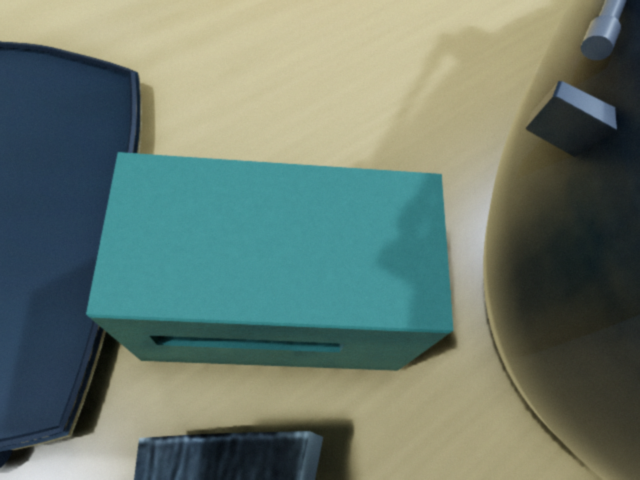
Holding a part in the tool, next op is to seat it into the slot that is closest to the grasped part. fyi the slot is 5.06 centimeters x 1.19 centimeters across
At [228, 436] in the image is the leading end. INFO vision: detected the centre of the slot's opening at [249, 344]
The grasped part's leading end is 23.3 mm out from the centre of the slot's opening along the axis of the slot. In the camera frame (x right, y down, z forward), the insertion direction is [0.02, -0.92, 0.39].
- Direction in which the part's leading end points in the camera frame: [0.03, -0.88, 0.48]
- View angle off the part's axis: 82°
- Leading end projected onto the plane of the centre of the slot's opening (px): [236, 344]
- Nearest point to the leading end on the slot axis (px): [242, 436]
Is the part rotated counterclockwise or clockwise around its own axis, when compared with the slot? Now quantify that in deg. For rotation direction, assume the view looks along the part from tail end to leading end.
27° counterclockwise
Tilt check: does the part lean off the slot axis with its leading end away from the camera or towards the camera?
Away
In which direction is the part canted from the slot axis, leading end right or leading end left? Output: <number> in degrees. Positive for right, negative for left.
1
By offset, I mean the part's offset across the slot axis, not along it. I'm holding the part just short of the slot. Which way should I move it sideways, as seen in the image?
Right.
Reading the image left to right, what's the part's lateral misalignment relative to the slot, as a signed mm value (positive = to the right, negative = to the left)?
-3.5 mm
